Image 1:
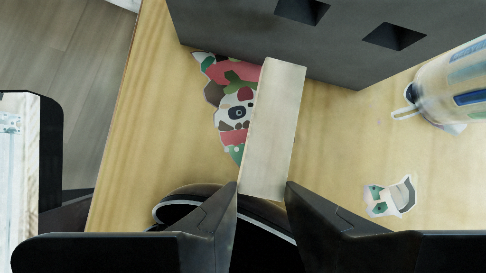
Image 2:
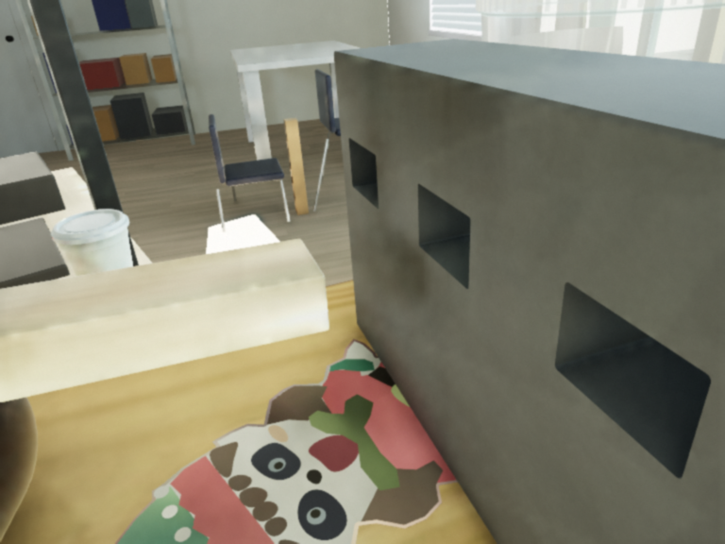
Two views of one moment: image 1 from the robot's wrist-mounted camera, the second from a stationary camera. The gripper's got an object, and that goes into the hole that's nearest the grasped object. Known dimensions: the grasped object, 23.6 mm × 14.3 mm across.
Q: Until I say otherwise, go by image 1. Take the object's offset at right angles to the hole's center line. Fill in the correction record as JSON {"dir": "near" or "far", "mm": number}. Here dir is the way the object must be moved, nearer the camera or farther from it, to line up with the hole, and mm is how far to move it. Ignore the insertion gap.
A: {"dir": "near", "mm": 5.8}
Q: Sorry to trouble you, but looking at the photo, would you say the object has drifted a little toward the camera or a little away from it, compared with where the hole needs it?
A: away
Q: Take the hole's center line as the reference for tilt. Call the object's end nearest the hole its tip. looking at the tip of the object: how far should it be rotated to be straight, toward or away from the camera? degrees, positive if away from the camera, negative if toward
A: -2°
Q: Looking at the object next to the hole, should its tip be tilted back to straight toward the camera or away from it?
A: Its tip should be tilted back toward the camera.
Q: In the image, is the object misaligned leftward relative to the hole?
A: Yes
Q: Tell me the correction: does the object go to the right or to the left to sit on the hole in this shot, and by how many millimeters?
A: To the right, 3.4 millimeters
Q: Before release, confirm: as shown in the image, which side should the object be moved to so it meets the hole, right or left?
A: Right
